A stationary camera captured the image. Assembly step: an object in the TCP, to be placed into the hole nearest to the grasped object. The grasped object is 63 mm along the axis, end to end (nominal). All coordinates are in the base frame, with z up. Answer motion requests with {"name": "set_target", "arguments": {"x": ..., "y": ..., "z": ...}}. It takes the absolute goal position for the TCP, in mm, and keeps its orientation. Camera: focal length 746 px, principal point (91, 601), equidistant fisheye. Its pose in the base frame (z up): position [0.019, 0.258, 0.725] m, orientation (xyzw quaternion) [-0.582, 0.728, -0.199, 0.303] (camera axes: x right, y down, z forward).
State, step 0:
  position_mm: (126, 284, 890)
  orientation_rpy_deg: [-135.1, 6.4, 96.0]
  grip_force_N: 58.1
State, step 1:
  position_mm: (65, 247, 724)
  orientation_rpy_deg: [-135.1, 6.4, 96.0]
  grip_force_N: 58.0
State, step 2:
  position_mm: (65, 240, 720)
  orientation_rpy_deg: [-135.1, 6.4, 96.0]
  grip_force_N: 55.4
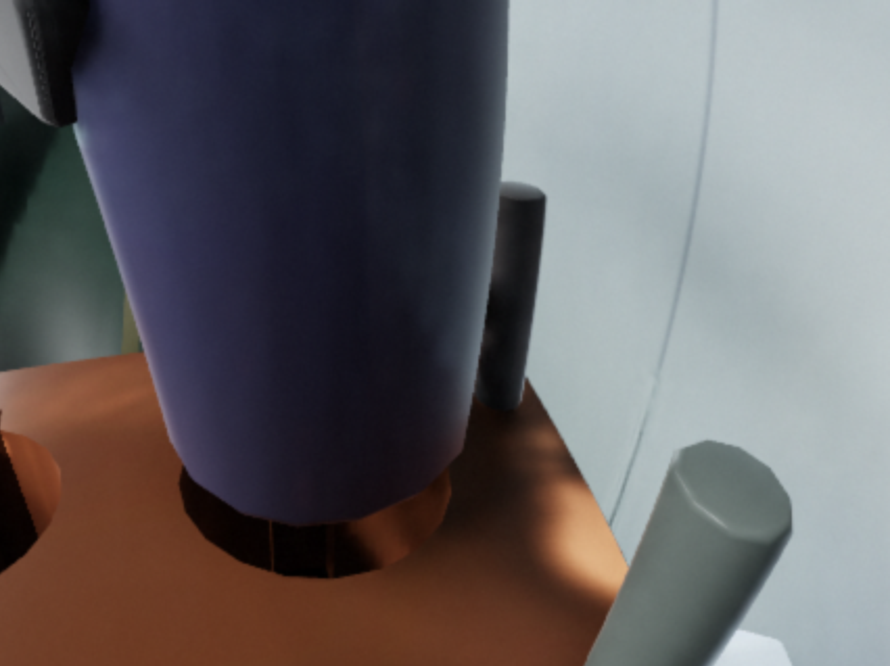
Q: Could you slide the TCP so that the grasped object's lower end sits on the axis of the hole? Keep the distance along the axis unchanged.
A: {"name": "set_target", "arguments": {"x": 67, "y": 240, "z": 720}}
